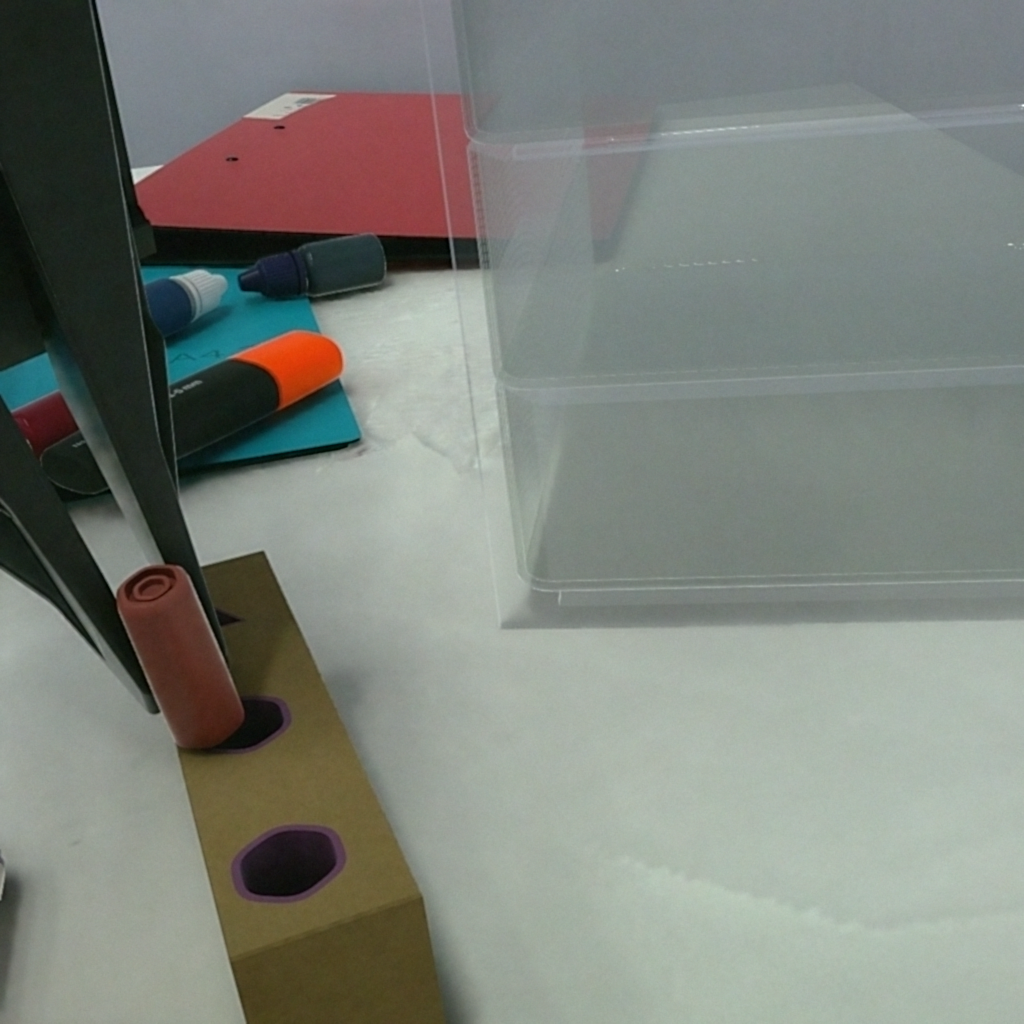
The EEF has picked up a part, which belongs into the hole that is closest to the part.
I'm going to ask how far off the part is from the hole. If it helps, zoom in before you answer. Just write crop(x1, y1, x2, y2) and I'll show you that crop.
crop(50, 550, 350, 850)
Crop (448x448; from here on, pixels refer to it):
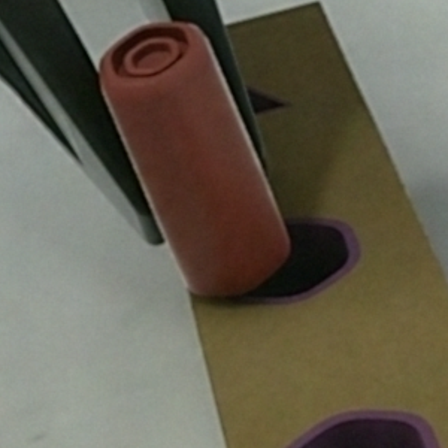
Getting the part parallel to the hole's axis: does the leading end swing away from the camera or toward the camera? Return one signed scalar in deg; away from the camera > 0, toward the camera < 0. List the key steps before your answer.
If it were straight, the part would be seen about 57° from end-on
It's seen about 49° from end-on
Its top leans 57 - 49 = 8° toward the camera, so its leading end points away from the camera
=> -8
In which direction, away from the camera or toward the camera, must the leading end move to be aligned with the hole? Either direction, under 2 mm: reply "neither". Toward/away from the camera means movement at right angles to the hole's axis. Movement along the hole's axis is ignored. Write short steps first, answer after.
Leading end at (236, 257), hole at (286, 260)
Gap along the axis ≈ 2.4 mm
Pushed straight in, it lands at (240, 274)
Its miss has a component of 2.2 px toward the camera
Scale that way ≈ 4.95 px/mm
Offset = 2.2 / 4.95 = 0.4 mm
=> neither
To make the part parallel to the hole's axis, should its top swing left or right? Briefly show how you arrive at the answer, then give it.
Leading end at (236, 257)
30 mm back along its center line: (151, 56)
If it were straight, that would be at (177, 26)
The difference has a component of 31.4 px left
At about 9.94 px/mm, that's 31.4 / 9.94 = 3.2 mm
Its top leans asin(3.2 / 30) = 6° that way, so its leading end points right
=> right
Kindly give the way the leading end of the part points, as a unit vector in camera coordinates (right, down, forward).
[0.15, 0.79, 0.60]
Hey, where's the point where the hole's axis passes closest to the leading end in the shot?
(282, 242)
